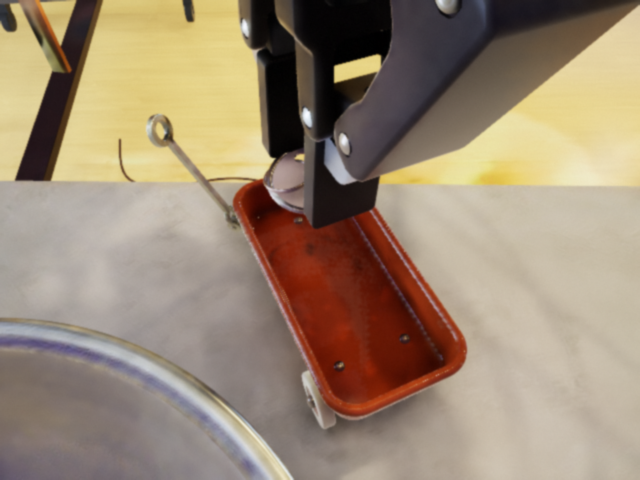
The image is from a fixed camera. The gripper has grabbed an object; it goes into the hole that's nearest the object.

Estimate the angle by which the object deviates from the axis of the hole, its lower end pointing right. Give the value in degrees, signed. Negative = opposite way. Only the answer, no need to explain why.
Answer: +2

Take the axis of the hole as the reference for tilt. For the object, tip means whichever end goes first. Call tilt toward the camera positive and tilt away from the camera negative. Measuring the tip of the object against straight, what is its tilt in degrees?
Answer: -2°

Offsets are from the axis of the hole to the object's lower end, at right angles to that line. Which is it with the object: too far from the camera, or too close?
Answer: Too far from the camera, 15 mm.

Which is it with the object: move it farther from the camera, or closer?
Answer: Move it closer to the camera, 15 mm.

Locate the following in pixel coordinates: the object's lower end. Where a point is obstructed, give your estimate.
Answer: (312,178)

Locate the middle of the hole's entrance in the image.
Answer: (338,264)

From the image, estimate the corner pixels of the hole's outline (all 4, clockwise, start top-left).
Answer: (234,192), (336,158), (469,355), (341,413)

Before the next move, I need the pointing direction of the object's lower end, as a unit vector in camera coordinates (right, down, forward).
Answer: [0.04, 0.57, 0.82]

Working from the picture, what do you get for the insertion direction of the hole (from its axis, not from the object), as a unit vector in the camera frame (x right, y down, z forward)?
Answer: [0.01, 0.60, 0.80]

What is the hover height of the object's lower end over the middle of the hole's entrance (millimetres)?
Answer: 28 mm

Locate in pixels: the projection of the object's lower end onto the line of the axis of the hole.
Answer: (340,213)

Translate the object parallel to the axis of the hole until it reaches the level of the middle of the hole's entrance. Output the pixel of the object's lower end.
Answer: (314,231)
